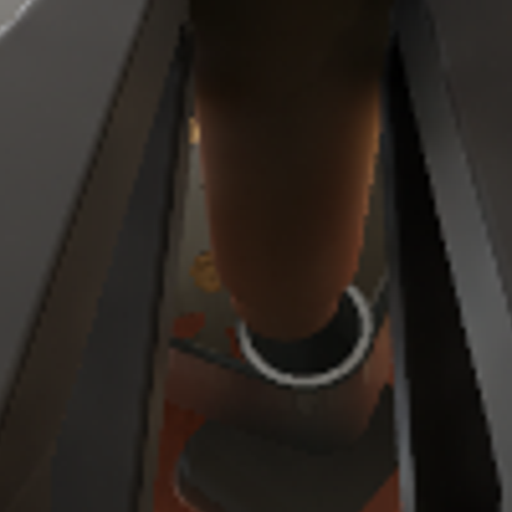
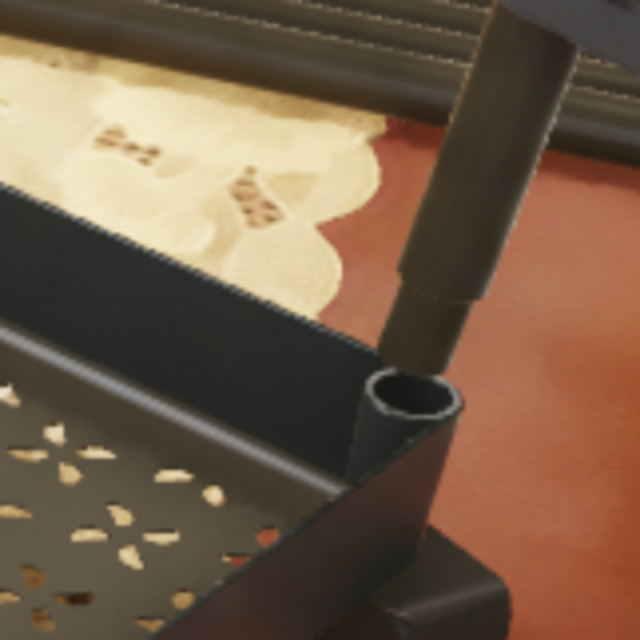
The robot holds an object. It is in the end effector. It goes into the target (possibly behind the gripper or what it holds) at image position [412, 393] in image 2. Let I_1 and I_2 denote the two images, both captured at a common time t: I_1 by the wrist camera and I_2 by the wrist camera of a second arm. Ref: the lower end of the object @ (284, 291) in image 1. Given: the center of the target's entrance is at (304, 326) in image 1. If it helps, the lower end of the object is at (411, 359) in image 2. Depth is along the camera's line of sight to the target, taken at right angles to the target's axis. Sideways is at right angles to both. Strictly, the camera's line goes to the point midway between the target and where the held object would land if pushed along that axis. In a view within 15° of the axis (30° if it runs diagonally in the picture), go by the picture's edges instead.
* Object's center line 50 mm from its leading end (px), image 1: (287, 143)
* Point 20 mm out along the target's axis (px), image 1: (295, 267)
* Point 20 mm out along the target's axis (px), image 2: (435, 303)
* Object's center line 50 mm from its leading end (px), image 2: (501, 119)
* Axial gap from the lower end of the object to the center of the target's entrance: 8 mm
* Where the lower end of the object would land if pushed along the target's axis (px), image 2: (402, 397)
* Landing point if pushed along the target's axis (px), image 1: (289, 315)
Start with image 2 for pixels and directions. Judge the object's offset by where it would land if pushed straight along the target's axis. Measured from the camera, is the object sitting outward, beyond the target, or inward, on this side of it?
Inward
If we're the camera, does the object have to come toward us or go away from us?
away from us
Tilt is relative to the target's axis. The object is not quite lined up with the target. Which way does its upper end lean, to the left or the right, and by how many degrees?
To the right, 6°
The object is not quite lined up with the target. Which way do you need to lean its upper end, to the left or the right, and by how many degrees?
To the left, 6°
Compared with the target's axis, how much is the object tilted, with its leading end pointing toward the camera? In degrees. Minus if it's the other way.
4
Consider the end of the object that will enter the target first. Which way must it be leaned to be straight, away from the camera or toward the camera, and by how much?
Away from the camera, 4°
